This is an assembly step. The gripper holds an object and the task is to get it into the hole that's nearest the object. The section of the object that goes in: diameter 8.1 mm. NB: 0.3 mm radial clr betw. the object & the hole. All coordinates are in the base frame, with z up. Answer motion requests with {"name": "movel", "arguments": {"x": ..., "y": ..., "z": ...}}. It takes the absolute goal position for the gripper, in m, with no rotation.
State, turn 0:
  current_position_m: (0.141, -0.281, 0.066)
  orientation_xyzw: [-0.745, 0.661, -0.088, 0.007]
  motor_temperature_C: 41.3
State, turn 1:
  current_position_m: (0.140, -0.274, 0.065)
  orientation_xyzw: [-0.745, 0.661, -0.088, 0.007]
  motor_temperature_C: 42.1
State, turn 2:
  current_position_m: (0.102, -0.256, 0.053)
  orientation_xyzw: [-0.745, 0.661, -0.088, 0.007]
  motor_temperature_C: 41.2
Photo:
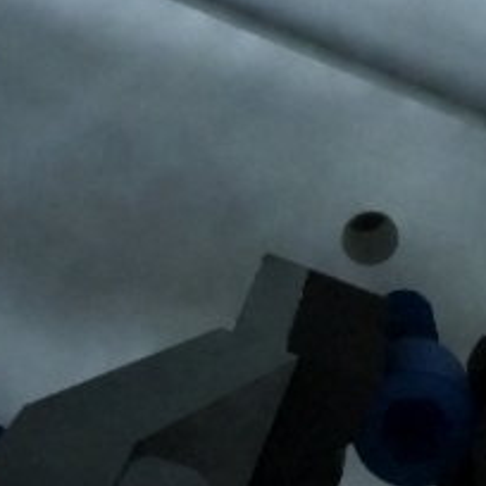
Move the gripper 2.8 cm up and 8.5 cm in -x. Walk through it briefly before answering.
Now at (0.102, -0.256, 0.053)
Move by (-0.085, 0.000, 0.028)
x: 0.102 - 0.085 = 0.017
y: -0.256 + 0.000 = -0.256
z: 0.053 + 0.028 = 0.081
=> {"name": "movel", "arguments": {"x": 0.017, "y": -0.256, "z": 0.081}}
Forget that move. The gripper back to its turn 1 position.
{"name": "movel", "arguments": {"x": 0.140, "y": -0.274, "z": 0.065}}
